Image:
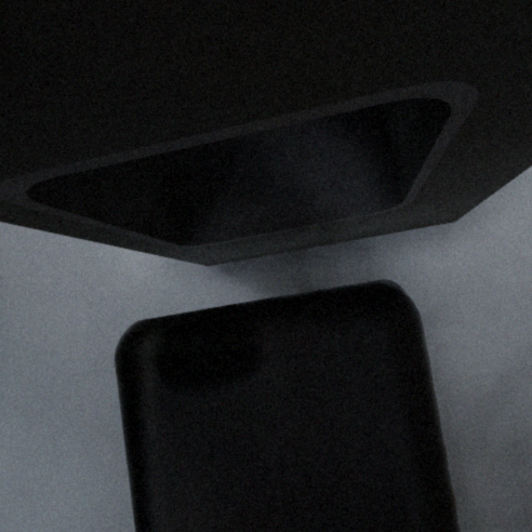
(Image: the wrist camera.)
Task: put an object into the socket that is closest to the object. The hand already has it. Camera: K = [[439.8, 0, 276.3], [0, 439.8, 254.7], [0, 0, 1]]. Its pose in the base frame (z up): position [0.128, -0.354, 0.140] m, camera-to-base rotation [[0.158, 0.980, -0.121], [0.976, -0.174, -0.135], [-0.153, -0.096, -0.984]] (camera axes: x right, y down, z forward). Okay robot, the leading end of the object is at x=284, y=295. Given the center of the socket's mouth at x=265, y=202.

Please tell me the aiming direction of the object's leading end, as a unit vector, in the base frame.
[-1.00, 0.00, 0.03]

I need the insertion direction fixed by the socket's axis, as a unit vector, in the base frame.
[-1.00, 0.00, 0.00]

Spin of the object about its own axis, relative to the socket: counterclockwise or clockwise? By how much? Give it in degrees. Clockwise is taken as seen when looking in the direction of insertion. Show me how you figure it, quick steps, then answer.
Across its leading end, its midline runs from x=183, y=312 to x=396, y=277
Matched to the socket, that would run from x=179, y=313 to x=396, y=277
So it's rolled about 5° counterclockwise
Final answer: 5° counterclockwise

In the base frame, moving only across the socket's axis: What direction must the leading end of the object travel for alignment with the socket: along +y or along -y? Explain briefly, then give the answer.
Move right ≈ -0.5 mm, along [0.00, 0.99, -0.14]
Move farther from the camera ≈ -12.9 mm, along [0.00, -0.14, -0.99]
y: -0.5 × 0.99 + -12.9 × -0.14 = 1.3 mm
Final answer: +y

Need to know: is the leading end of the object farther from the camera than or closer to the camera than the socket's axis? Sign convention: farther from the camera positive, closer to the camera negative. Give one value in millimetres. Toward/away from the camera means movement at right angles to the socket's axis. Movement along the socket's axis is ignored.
12.9

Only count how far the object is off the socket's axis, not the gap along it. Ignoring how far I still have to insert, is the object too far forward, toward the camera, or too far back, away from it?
It's too far back.

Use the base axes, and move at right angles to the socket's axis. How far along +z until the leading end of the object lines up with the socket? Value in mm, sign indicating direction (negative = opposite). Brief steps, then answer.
Move right ≈ -0.5 mm, along [0.00, 0.99, -0.14]
Move farther from the camera ≈ -12.9 mm, along [0.00, -0.14, -0.99]
z: -0.5 × -0.14 + -12.9 × -0.99 = 12.8 mm
Final answer: 12.8

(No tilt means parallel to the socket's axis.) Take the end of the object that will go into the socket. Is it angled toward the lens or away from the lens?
Toward the lens

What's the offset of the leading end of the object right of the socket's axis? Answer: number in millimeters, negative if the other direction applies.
0.5

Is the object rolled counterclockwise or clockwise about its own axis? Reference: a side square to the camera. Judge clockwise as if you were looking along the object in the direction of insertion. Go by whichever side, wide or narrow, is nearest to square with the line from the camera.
counterclockwise
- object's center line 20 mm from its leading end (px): x=302, y=406
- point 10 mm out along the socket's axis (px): x=275, y=264
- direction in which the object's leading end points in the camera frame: [-0.16, -0.98, 0.09]
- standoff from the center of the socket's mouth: 14.7 mm
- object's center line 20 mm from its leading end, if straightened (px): x=301, y=407
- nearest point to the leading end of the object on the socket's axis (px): x=280, y=294
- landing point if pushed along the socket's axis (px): x=271, y=218
